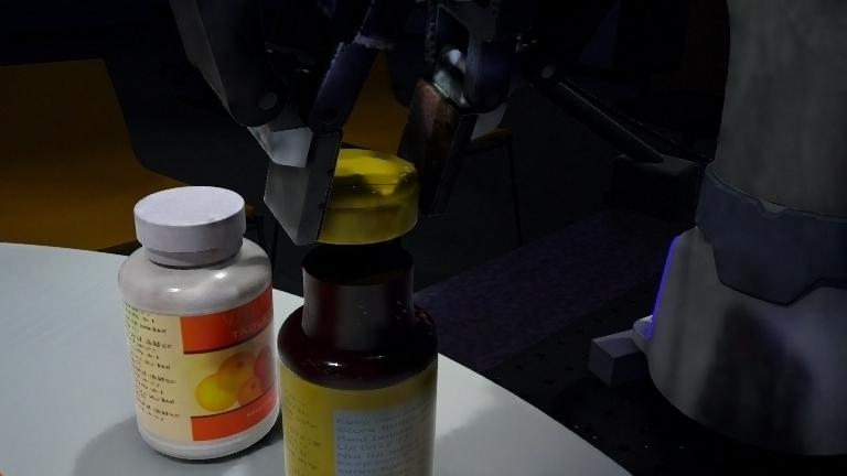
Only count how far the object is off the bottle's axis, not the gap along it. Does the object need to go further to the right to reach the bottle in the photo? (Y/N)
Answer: Y
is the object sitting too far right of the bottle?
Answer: no
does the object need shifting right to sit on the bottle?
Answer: yes
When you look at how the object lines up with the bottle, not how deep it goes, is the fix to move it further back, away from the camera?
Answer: No
